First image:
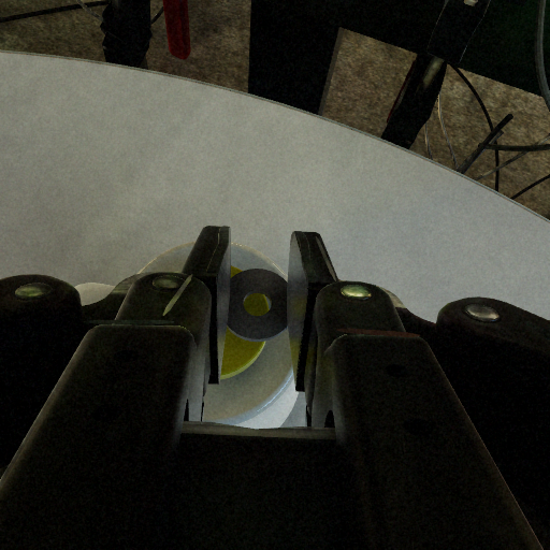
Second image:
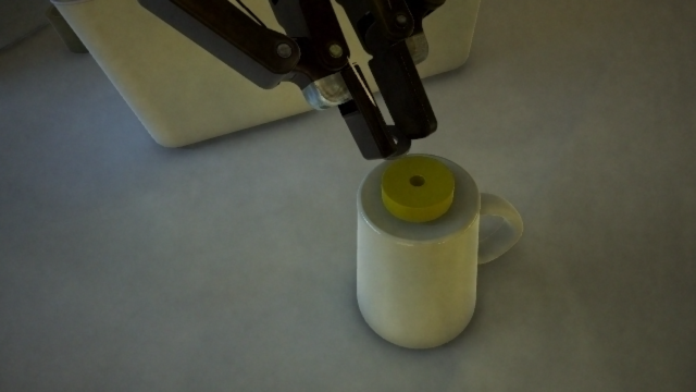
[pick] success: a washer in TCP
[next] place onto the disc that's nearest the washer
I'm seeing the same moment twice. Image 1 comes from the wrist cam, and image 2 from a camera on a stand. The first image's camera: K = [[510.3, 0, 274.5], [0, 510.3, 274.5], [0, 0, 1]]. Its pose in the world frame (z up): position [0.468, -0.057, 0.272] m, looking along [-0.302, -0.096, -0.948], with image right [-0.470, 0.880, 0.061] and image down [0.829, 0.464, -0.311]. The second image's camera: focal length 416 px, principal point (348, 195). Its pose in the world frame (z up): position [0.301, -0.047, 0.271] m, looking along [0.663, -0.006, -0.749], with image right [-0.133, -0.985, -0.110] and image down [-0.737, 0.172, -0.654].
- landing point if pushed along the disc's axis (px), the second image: (391, 189)
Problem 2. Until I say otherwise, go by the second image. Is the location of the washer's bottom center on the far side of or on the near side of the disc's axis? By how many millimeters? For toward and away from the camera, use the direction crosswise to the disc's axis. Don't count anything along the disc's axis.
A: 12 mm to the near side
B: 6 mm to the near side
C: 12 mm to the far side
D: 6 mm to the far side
B
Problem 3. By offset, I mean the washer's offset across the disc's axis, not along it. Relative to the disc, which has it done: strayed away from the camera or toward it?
toward
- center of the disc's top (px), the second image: (417, 180)
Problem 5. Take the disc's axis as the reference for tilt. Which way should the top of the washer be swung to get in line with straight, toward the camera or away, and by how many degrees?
Away from the camera, 6°
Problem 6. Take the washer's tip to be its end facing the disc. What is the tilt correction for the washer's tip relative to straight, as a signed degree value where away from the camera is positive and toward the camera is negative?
-6°
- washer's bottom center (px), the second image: (389, 143)
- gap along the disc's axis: 30 mm
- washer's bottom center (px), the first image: (257, 305)
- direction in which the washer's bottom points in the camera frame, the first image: [-0.07, 0.43, 0.90]
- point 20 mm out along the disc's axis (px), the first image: (207, 300)
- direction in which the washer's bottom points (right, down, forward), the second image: [0.04, 0.58, 0.82]
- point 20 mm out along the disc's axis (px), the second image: (418, 151)
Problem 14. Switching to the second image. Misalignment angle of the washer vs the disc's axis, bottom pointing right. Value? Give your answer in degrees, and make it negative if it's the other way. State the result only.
-4
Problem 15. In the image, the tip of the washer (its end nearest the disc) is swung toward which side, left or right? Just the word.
left
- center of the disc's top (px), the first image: (211, 317)
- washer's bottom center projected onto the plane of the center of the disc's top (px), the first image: (254, 330)
